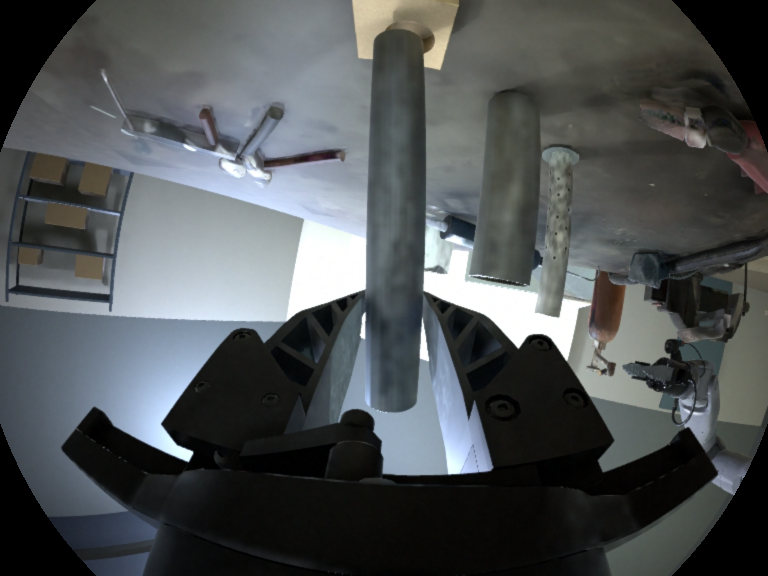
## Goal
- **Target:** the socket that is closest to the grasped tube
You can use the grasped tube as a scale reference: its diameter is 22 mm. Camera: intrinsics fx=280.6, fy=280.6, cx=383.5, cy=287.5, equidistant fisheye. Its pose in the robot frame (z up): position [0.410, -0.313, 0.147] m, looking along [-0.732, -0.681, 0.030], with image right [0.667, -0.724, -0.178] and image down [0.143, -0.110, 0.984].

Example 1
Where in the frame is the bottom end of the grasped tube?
[398, 43]
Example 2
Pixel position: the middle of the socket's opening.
[409, 38]
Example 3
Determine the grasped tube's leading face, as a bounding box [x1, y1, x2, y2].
[373, 28, 423, 57]
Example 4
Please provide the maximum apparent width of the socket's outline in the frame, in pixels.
52 px
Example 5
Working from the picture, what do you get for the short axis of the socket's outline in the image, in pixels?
34 px
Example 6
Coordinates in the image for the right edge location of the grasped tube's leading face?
[422, 46]
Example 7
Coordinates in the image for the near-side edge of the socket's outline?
[414, 21]
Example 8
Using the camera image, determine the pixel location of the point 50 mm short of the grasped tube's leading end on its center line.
[397, 136]
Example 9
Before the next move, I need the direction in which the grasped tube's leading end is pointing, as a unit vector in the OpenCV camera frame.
[0.02, -0.99, -0.14]
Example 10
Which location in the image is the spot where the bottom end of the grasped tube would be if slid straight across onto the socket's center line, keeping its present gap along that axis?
[405, 52]
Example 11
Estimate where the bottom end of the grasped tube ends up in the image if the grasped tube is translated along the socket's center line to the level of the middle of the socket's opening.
[402, 29]
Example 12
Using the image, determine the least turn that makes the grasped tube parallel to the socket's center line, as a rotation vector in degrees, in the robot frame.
[-11, -2, 0]
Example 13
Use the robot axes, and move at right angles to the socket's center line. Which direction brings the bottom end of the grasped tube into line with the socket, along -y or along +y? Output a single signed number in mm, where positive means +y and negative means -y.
-6.5
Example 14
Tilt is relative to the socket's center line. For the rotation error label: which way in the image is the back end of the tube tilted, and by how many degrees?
Right, 10°
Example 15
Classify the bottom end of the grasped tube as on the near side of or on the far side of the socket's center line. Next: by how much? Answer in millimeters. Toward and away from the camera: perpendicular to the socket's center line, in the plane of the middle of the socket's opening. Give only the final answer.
near side, 5.1 mm
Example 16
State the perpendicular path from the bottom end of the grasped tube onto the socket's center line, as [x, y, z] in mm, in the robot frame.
[-1.5, -6.5, 0.0]
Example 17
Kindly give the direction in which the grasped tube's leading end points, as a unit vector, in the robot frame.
[-0.03, 0.19, -0.98]
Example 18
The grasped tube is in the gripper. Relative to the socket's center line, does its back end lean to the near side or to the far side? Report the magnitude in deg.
far side, 5 degrees
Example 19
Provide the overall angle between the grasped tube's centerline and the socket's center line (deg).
11 degrees
